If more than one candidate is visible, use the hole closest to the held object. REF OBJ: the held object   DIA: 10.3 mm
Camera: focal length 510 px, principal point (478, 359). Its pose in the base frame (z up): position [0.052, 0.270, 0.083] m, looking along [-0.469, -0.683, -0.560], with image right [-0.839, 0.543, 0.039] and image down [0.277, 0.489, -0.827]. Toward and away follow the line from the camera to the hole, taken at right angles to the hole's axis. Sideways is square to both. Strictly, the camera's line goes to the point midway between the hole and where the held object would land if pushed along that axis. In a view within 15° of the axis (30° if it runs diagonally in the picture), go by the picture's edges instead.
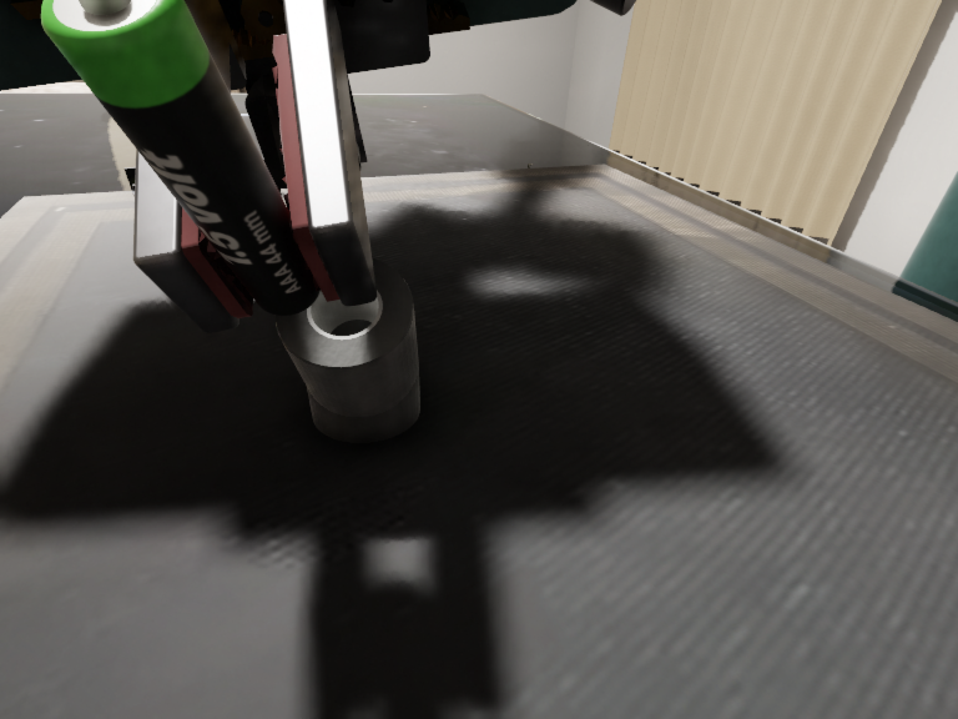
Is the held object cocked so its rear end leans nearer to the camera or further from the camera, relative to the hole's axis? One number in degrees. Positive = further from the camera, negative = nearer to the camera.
-4
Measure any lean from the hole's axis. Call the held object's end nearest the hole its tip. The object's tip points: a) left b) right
b
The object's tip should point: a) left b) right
a
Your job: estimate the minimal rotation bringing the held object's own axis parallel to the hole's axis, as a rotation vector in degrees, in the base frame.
[3, -5, 1]
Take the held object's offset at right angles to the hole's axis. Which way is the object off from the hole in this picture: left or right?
left
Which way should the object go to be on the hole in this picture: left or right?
right
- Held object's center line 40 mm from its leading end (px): (131, 37)
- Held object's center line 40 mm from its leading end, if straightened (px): (165, 12)
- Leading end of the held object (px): (289, 288)
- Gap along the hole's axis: 14.3 mm
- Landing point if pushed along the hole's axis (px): (310, 335)
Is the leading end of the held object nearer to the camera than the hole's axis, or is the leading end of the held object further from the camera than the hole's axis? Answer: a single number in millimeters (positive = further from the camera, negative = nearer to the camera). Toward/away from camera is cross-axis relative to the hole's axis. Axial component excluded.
-3.5
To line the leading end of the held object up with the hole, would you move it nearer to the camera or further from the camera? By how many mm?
Further, 3.5 mm
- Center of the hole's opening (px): (345, 307)
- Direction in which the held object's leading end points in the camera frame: [-0.02, 0.39, 0.92]
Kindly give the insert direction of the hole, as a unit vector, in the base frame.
[-0.23, -0.41, -0.88]
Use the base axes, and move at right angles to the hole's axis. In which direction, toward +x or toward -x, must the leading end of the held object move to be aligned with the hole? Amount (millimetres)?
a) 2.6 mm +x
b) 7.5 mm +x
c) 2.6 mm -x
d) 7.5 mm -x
d
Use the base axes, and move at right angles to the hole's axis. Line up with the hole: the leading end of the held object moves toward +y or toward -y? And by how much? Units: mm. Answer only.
-y, 1.9 mm
